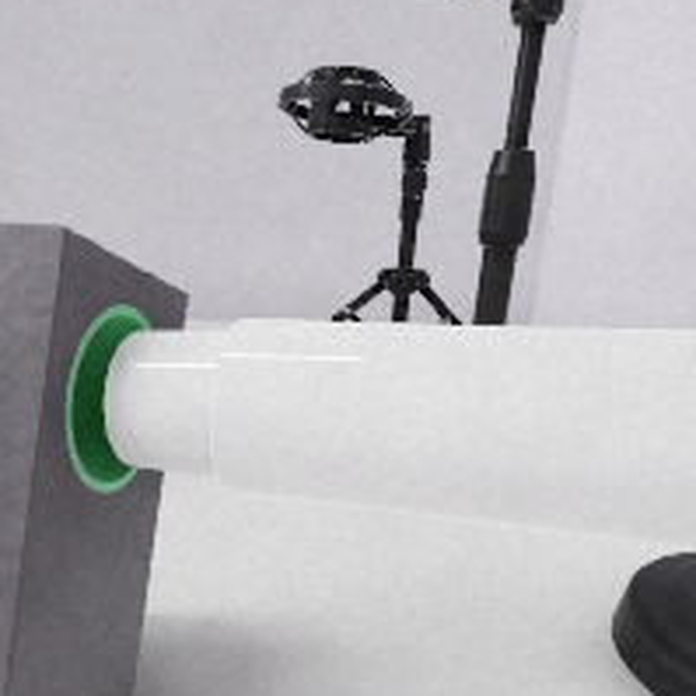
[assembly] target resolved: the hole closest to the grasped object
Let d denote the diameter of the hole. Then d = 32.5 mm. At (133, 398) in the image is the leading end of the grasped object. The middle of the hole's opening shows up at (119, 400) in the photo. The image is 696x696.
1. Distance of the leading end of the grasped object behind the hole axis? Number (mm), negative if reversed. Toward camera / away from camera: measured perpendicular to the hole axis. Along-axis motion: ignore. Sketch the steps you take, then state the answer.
Leading end at (133, 398), hole at (119, 400)
Gap along the axis ≈ 4.4 mm
Pushed straight in, it lands at (113, 396)
Its miss has a component of 6.5 px toward the viewer
Scale that way ≈ 2.61 px/mm
Offset = 6.5 / 2.61 = 2.5 mm
So: -2.5

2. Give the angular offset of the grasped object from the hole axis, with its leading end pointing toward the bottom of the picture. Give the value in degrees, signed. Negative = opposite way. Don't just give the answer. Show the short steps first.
Leading end at (133, 398)
50 mm back along its center line: (403, 419)
If it were straight, that would be at (400, 435)
The difference has a component of 17.1 px toward the top of the picture
At about 6.0 px/mm, that's 17.1 / 6.0 = 2.8 mm
Its back end leans asin(2.8 / 50) = 3° that way, so its leading end points toward the bottom of the picture
So: 3
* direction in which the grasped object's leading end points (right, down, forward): [-0.95, -0.09, 0.28]
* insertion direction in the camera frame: [-0.94, -0.15, 0.32]
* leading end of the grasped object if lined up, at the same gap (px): (139, 403)
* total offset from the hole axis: 2.6 mm
